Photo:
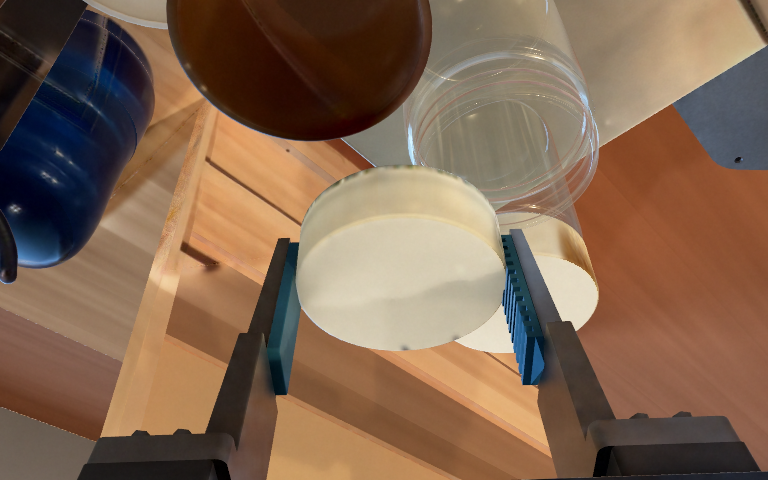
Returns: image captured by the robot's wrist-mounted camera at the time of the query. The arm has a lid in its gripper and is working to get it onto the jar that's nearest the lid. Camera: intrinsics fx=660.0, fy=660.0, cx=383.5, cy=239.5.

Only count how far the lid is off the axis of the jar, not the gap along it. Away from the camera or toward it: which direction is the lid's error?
Away from the camera.
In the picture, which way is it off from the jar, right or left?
left
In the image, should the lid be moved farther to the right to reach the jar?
Yes
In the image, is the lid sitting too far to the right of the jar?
No
